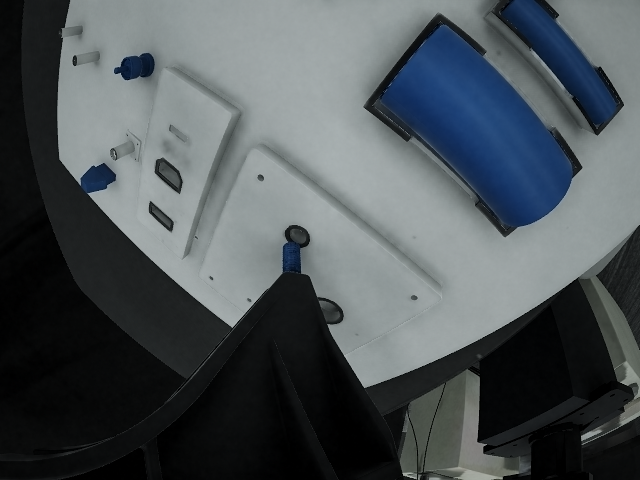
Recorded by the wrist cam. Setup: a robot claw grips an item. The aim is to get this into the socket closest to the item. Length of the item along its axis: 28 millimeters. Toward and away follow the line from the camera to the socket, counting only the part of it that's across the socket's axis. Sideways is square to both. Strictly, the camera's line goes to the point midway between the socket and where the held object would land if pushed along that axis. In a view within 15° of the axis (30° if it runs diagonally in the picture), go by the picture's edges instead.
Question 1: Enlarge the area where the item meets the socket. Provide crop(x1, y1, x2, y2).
crop(240, 200, 340, 300)
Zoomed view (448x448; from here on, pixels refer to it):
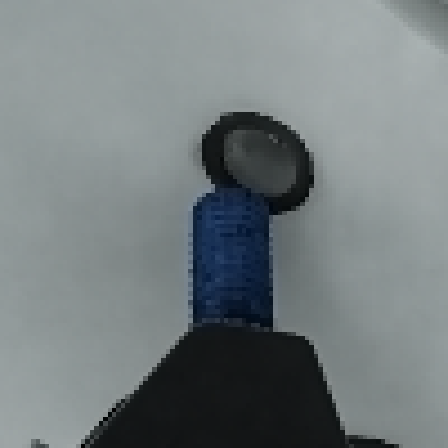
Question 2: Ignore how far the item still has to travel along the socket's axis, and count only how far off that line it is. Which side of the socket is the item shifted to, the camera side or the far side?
The far side, 4 mm.
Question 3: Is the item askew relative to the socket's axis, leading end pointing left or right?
left
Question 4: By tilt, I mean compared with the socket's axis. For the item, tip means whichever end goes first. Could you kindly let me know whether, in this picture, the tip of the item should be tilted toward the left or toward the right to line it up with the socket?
The tip should be tilted toward the right.
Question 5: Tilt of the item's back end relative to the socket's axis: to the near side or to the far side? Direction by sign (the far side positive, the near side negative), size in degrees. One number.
0.5
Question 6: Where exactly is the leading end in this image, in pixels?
(230, 210)
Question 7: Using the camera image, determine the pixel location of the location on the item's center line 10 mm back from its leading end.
(228, 287)
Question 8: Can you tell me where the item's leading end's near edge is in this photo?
(248, 187)
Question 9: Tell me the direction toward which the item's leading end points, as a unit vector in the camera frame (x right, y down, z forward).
[-0.04, -0.75, 0.66]
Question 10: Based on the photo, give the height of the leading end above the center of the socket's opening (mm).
3
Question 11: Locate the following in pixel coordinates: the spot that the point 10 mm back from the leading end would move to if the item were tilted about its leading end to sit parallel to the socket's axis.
(188, 266)
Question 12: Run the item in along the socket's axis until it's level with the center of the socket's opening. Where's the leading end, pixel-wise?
(243, 193)
